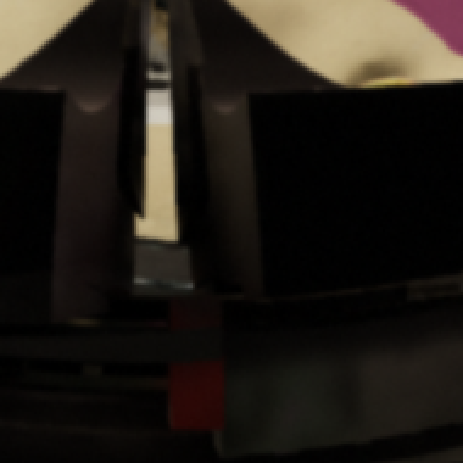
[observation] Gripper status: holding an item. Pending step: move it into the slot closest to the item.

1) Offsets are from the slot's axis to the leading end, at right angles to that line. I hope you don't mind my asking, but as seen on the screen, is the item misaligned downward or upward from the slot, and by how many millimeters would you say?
Upward, 4.8 mm
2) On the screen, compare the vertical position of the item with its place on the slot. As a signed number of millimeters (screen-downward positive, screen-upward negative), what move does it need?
+4.8 mm
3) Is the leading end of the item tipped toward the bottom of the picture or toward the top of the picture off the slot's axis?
up
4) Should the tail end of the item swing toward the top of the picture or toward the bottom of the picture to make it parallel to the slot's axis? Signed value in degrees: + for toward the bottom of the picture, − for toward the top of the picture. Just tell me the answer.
-3
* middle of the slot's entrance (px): (155, 84)
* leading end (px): (159, 72)
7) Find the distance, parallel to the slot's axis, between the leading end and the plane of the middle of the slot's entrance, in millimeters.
Unclear when looking along the axis: roughly 0 to 20 mm. A look from the side would settle it.
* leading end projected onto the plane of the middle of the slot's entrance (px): (159, 73)
